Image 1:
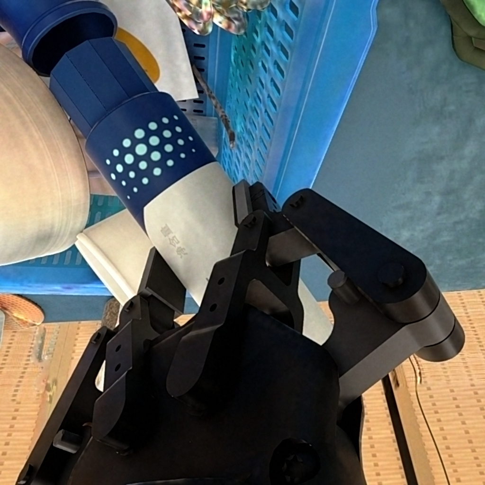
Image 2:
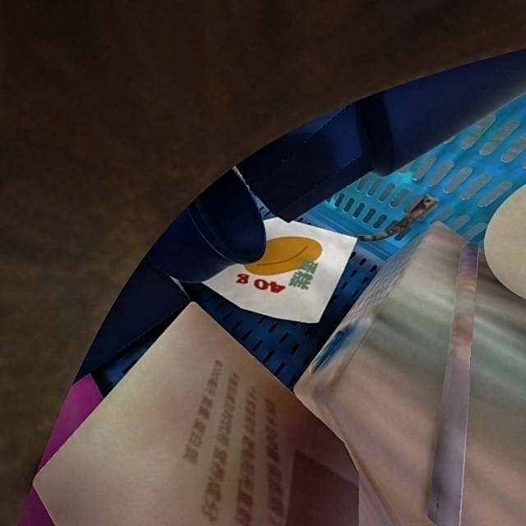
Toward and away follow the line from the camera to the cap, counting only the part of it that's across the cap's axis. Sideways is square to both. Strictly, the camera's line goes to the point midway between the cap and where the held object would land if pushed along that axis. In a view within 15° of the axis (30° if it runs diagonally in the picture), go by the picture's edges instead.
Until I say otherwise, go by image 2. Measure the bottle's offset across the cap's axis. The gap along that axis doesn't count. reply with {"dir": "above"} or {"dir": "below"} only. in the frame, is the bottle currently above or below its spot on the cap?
{"dir": "above"}
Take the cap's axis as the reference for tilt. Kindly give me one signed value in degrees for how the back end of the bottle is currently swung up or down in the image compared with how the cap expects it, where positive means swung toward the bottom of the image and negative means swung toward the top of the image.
-8.1°
